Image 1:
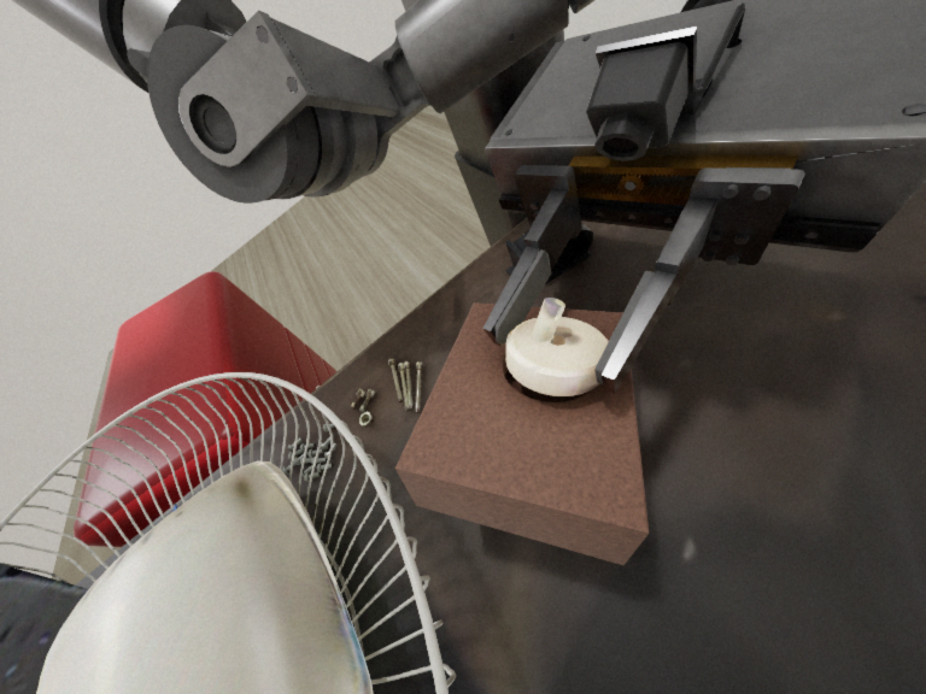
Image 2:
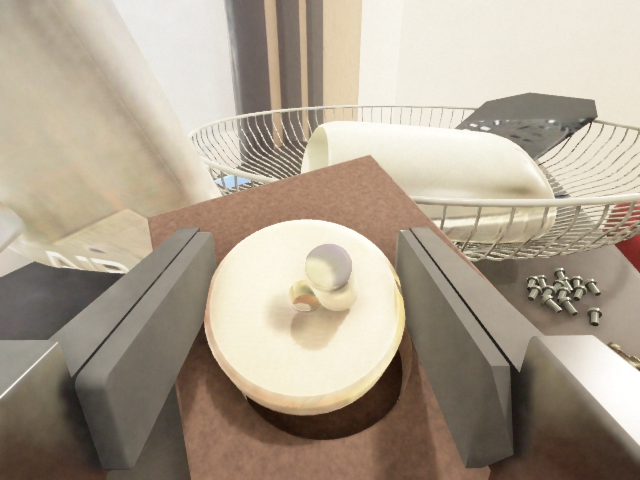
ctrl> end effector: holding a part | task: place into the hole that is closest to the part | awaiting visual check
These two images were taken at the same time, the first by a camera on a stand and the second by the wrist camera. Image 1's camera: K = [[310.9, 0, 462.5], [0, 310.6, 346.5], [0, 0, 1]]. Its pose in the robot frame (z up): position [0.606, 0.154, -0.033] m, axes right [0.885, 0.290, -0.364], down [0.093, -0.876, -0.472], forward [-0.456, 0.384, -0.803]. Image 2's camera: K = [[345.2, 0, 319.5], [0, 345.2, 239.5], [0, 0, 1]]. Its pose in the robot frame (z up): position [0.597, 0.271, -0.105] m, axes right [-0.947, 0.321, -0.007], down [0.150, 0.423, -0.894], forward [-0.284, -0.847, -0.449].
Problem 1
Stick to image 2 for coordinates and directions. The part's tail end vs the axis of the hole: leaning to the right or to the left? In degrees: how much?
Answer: 1° right
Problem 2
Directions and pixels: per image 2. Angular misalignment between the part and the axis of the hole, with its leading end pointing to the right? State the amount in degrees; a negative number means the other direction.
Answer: -1
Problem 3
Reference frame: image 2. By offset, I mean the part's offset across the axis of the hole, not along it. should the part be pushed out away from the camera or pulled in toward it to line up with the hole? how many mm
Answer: pulled in toward the camera, 3.0 mm
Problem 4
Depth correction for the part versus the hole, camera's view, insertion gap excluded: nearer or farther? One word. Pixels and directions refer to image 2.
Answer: nearer
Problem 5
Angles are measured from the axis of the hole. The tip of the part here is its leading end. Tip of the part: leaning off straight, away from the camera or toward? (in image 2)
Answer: Away
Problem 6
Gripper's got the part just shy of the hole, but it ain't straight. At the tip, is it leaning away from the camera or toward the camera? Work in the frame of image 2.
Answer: Away
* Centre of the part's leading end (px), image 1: [554, 363]
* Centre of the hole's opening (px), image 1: [549, 364]
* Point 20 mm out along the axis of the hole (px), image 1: [552, 330]
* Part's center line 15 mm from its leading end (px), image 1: [558, 334]
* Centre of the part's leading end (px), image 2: [306, 318]
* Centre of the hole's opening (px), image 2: [322, 339]
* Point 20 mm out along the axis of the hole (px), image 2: [322, 293]
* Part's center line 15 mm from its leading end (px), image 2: [305, 288]
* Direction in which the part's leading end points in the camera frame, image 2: [-0.02, 0.57, 0.82]
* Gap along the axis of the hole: 5.2 mm
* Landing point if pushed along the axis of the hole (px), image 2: [307, 328]
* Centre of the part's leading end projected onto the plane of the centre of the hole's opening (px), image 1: [553, 371]
